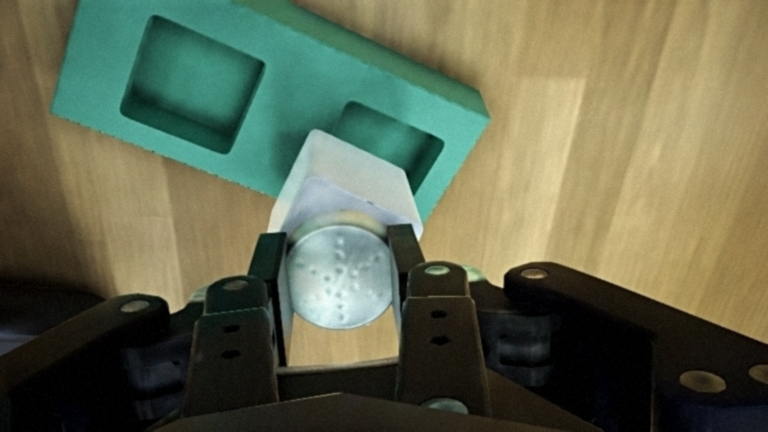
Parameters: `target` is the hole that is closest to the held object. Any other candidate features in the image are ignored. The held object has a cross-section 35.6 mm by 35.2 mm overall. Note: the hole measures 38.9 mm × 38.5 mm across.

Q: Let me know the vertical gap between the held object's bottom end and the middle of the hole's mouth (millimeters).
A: 15.1 mm

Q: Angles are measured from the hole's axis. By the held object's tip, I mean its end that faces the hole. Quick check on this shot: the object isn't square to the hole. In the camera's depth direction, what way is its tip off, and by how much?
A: Away from the camera, 13°

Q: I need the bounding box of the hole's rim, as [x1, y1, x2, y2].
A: [303, 98, 447, 222]

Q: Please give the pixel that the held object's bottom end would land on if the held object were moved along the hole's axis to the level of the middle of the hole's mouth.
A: [337, 170]

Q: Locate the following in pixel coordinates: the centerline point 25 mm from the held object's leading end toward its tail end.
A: [338, 220]

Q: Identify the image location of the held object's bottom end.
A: [338, 192]

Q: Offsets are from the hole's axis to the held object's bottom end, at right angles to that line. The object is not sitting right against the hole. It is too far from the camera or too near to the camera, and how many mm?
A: Too far from the camera, by 1.9 mm.

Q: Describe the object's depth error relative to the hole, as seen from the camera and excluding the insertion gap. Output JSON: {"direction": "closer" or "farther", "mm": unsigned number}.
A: {"direction": "farther", "mm": 1.9}

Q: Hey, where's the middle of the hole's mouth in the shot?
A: [374, 164]

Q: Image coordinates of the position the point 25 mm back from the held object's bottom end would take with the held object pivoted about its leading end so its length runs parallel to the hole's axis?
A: [338, 235]

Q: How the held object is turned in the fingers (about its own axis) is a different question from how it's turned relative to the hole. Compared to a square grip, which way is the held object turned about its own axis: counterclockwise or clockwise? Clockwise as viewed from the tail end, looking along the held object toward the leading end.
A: Clockwise
